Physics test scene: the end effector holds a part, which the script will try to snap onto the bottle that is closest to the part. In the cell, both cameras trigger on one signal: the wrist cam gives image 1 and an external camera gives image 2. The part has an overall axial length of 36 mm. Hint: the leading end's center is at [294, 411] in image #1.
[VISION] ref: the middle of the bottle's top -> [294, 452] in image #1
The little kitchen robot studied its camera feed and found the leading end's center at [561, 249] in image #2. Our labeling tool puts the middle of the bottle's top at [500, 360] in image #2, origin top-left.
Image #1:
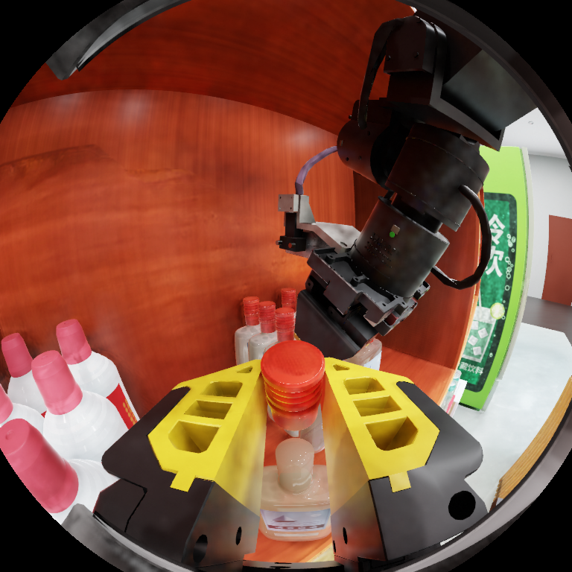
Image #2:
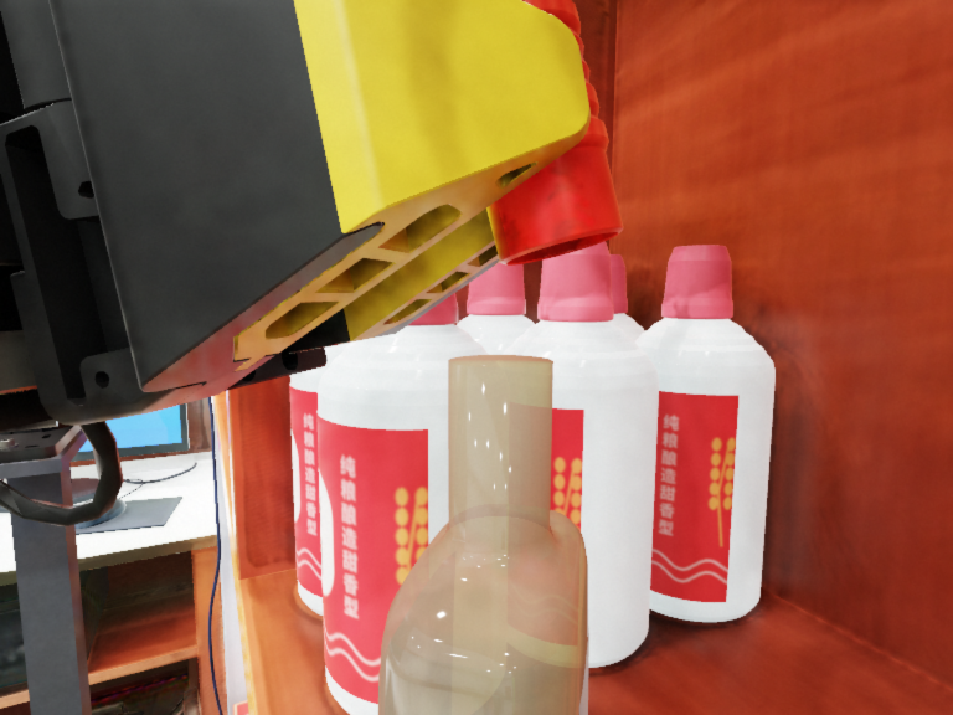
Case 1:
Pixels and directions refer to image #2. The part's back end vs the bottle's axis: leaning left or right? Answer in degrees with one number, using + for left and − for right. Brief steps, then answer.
Leading end at [561, 249]
10 mm back along its center line: [547, 190]
If it were straight, that would be at [562, 187]
The difference has a component of 15.6 px left
At about 6.12 px/mm, that's 15.6 / 6.12 = 2.5 mm
Its back end leans asin(2.5 / 10) = 14° that way, so its leading end points right
So: 14
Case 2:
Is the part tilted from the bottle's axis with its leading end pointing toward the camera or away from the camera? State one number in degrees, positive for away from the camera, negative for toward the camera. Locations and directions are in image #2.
-3
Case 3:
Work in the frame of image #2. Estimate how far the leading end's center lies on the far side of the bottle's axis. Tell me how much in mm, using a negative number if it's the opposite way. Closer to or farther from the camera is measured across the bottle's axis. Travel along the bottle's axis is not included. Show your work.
Image #2: leading end at [561, 249], bottle at [500, 360]
Image #1: leading end at [294, 411], bottle at [294, 452]
Let g be the gap along the axis, d the offset away from image #2's camera, and s the offset to the right in image #2
s ≈ 10.1 mm
In image #2 it looks 18.6 mm out along the axis: 0.99 g + 0.12 d - 0.01 s = 18.6
In image #1 it looks 0.5 mm across the axis (right is positive): -0.99 d - 0.14 s = 0.5
Solving: g = 19.1 mm, d = -1.9 mm
So: -1.9
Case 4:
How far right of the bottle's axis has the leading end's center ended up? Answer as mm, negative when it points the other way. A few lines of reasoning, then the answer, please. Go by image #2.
Leading end at [561, 249], bottle at [500, 360]
Gap along the axis ≈ 19.0 mm
Pushed straight on, it lands at [559, 362]
Its miss has a component of 58.6 px right
Scale that way ≈ 5.8 px/mm
Offset = 58.6 / 5.8 = 10.1 mm
So: 10.1
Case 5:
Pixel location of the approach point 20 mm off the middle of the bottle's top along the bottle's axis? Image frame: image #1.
[294, 426]
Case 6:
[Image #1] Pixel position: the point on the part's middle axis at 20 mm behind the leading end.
[293, 387]
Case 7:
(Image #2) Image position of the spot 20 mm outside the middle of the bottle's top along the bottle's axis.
[501, 244]
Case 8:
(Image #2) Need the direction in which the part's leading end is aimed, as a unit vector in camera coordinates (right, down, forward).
[0.25, 0.97, 0.05]
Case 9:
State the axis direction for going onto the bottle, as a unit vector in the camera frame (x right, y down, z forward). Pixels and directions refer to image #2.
[0.00, 0.99, 0.12]
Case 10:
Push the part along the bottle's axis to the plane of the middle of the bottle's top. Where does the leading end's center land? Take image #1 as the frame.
[295, 436]
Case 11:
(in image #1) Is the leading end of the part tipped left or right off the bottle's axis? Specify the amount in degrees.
0 deg
